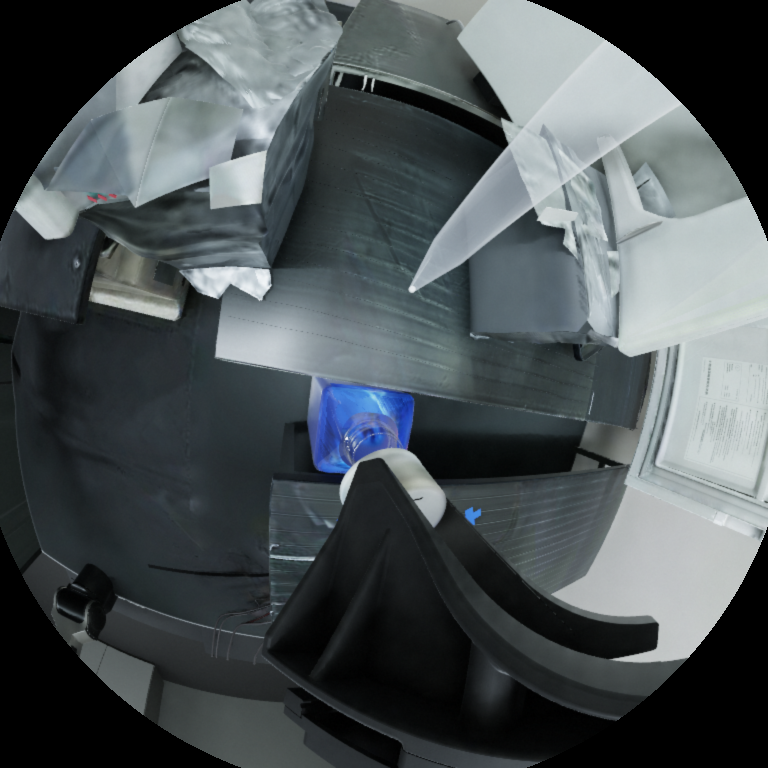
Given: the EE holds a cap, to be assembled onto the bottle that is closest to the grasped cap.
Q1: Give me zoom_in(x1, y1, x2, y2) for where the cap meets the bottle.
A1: zoom_in(270, 370, 450, 550)
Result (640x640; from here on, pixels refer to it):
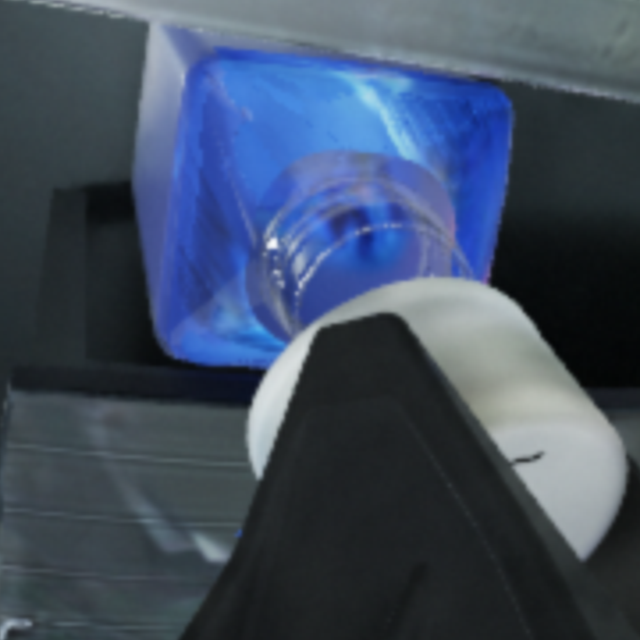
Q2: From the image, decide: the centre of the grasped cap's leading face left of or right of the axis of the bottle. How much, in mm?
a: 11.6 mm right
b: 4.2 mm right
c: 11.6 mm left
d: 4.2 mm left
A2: c
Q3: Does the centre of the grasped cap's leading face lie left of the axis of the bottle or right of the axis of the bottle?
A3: left
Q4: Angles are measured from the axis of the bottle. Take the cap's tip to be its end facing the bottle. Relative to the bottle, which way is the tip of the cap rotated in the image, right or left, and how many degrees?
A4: Left, 6 degrees
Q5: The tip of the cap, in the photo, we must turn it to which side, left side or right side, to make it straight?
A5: right
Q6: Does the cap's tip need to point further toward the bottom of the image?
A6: Yes
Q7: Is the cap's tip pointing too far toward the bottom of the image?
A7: No
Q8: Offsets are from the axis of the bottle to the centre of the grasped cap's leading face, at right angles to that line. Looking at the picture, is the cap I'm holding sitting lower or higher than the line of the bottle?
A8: higher
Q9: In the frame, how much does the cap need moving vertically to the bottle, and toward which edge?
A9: 5.8 mm, toward the bottom edge
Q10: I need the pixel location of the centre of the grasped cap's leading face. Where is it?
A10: (398, 405)
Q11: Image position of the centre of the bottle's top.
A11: (387, 309)
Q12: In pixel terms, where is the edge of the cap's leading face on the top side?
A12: (412, 277)
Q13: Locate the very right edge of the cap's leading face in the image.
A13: (535, 374)
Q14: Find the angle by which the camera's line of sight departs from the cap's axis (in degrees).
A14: 47 degrees
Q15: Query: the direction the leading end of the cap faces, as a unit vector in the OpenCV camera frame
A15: [-0.38, -0.35, 0.85]
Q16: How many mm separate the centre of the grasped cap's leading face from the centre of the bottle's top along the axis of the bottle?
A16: 44.8 mm
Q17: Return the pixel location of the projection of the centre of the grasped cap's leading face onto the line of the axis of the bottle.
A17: (480, 430)
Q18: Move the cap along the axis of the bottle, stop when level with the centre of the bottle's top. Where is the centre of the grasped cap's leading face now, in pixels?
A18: (321, 285)
